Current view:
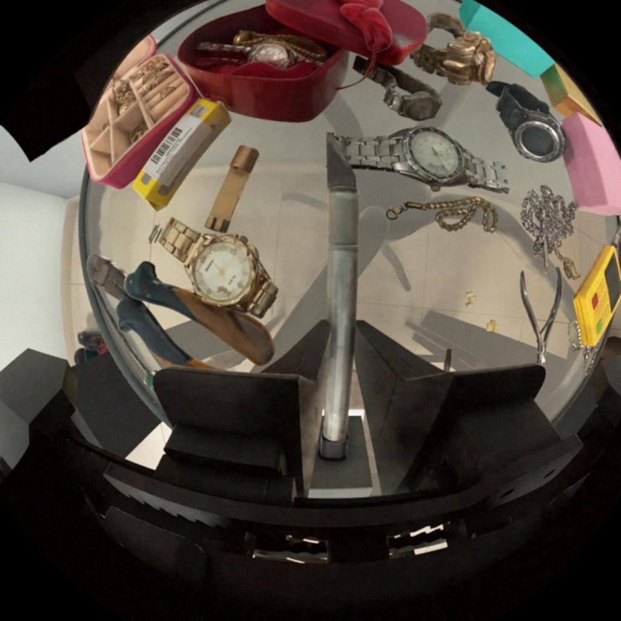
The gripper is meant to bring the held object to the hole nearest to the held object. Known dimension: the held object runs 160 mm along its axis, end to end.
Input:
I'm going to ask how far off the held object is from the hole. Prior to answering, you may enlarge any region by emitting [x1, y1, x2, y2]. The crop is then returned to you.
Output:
[270, 370, 400, 500]
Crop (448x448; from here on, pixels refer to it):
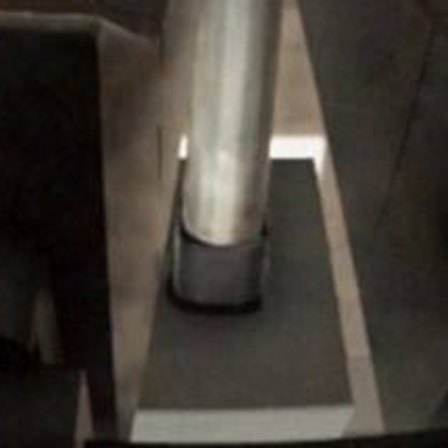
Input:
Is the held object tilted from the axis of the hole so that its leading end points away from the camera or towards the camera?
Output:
towards
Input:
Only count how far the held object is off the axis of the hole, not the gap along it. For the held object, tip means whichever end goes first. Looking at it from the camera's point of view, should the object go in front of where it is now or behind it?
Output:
behind
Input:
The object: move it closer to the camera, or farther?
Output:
Farther
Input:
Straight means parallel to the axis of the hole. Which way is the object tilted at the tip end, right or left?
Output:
Right
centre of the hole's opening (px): (217,274)
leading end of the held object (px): (218,278)
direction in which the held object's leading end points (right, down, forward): [0.00, 0.97, 0.25]
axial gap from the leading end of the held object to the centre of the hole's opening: 1.8 mm
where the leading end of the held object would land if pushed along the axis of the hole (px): (217,283)
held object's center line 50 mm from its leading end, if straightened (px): (252,67)
